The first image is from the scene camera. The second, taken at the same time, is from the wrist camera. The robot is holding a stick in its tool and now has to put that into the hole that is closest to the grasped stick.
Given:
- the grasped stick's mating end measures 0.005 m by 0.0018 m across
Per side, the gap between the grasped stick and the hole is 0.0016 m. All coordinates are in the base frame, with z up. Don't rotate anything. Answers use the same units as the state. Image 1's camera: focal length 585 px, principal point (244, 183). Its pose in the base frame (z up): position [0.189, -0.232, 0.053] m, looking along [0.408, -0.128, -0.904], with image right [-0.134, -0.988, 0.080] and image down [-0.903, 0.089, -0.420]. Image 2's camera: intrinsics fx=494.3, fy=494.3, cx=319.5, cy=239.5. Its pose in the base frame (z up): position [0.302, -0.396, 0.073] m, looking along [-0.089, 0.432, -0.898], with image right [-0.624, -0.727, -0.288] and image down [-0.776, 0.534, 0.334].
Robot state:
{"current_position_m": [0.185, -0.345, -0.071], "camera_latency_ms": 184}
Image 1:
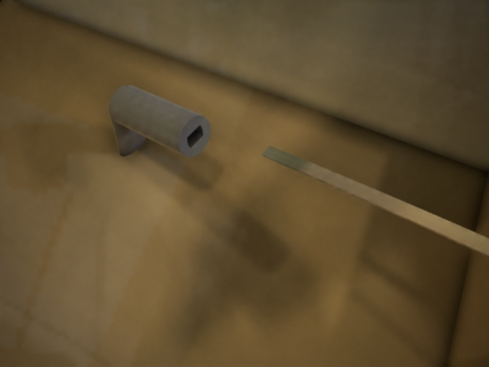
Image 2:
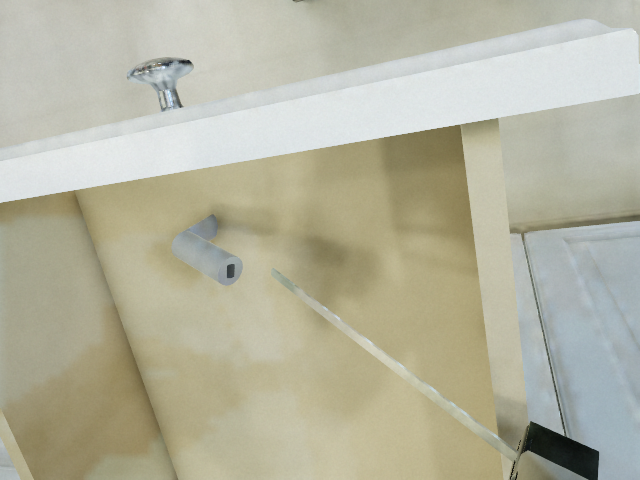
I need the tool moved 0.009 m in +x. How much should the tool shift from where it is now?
[0.009, 0.000, 0.000]

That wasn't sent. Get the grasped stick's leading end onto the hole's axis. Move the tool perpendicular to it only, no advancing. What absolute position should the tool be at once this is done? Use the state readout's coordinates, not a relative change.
[0.180, -0.337, -0.067]
